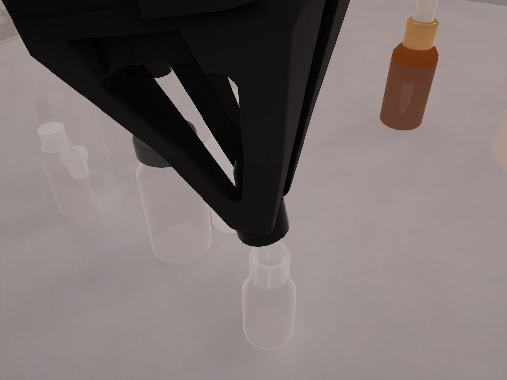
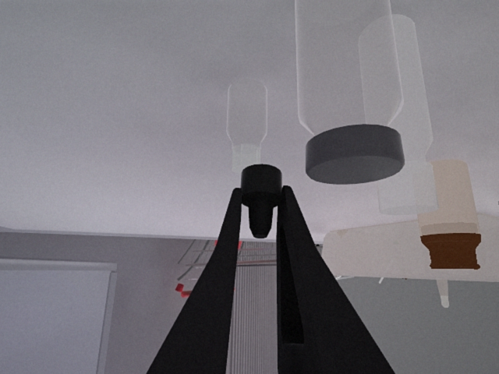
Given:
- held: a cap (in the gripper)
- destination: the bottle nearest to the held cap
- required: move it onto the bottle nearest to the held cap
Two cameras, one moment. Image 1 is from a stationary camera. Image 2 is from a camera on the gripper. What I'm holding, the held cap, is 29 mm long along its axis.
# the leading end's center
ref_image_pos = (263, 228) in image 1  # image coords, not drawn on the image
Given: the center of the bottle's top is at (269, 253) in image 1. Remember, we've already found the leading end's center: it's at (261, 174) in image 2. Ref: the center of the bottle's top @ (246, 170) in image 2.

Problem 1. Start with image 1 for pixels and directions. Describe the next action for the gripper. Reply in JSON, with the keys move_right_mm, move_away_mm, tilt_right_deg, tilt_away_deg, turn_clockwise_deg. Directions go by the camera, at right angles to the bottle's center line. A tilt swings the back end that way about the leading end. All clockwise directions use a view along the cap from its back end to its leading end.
{"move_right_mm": 2.3, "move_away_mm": -8.2, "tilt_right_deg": 11, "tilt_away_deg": -3, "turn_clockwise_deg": 0}

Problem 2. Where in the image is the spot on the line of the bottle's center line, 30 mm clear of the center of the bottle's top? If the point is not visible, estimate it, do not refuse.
(270, 183)

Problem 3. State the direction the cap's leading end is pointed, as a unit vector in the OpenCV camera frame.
[0.20, 0.80, 0.56]

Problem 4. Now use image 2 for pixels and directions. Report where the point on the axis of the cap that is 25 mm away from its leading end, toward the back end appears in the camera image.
(261, 227)

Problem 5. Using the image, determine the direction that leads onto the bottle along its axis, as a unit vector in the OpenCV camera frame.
[0.02, -0.96, 0.27]

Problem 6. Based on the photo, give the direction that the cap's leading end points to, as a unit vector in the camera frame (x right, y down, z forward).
[0.02, -0.89, 0.46]

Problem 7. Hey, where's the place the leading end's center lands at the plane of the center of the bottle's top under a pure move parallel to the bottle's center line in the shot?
(261, 166)

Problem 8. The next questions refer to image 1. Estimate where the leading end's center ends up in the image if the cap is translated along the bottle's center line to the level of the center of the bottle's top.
(263, 235)

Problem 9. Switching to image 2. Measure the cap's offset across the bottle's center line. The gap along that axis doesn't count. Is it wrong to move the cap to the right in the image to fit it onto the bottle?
Yes

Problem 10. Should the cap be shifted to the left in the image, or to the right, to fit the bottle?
It should be shifted to the left.

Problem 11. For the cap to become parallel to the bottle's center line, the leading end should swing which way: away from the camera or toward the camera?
toward

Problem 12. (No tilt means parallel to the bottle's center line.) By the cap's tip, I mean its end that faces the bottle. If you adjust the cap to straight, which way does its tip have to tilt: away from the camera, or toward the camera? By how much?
Toward the camera, 12 degrees
